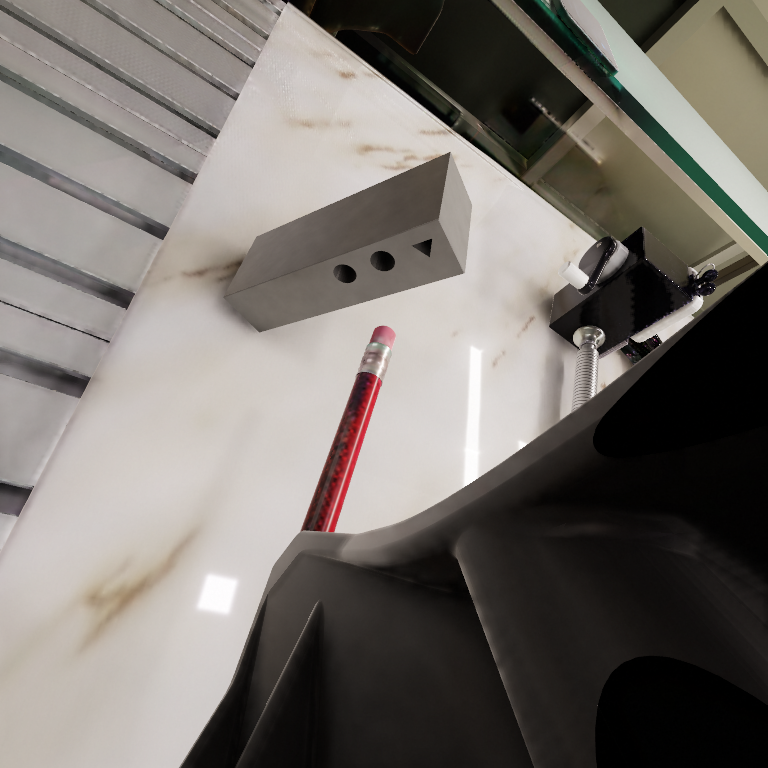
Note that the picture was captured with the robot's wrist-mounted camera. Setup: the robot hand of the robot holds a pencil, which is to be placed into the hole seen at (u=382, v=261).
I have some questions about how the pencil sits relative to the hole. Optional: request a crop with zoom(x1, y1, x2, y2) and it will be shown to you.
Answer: zoom(290, 230, 500, 440)
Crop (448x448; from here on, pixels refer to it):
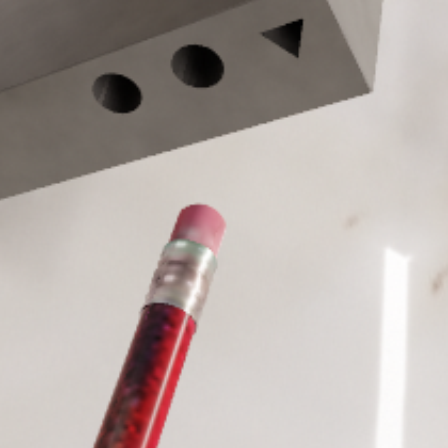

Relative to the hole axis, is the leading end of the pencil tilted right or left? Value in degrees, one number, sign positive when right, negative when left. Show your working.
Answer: Leading end at (203, 217)
30 mm back along its center line: (145, 386)
If it were straight, that would be at (162, 391)
The difference has a component of 17.6 px left
At about 7.86 px/mm, that's 17.6 / 7.86 = 2.2 mm
Its back end leans asin(2.2 / 30) = 4° that way, so its leading end points right
So: 4

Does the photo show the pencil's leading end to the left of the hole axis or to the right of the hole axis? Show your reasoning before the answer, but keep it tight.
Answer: Leading end at (203, 217), hole at (197, 66)
Gap along the axis ≈ 30.7 mm
Pushed straight in, it lands at (236, 78)
Its miss has a component of 40.4 px right
Scale that way ≈ 6.12 px/mm
Offset = 40.4 / 6.12 = 6.6 mm
So: Right

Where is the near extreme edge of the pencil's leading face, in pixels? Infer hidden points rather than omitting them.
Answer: (208, 201)

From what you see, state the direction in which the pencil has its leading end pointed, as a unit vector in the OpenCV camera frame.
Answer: [0.25, -0.79, 0.57]

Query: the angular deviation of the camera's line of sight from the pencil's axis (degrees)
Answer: 49

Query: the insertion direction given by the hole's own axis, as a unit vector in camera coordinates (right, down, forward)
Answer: [0.18, -0.81, 0.56]

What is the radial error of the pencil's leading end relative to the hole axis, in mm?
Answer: 6.6
